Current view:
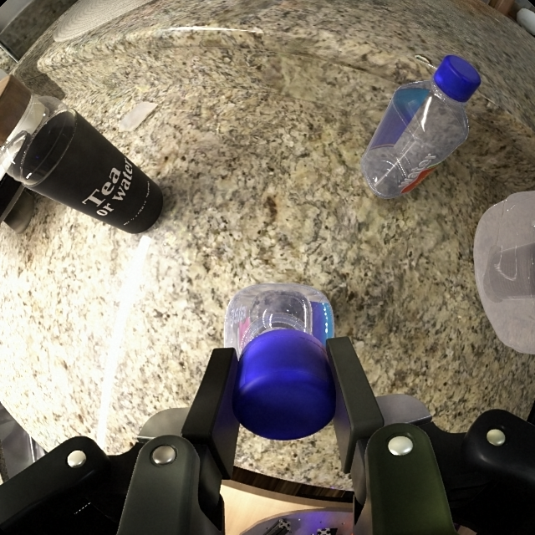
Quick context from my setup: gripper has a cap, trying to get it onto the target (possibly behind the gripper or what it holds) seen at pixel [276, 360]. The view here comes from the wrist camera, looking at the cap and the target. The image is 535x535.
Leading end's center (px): (284,367)
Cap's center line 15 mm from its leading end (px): (285,398)
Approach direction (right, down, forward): [0.07, 0.12, 0.99]
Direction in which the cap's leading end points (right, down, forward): [0.03, -0.28, 0.96]
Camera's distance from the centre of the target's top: 9.7 cm
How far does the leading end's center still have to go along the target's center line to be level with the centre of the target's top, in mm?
Unclear when looking along the axis: about 6 to 17 mm. A look from the side would settle it.
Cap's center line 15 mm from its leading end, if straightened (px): (283,381)
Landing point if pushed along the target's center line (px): (284,361)
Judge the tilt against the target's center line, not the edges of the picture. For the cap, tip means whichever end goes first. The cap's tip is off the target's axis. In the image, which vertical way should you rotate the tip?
Down
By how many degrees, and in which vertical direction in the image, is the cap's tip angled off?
23° up
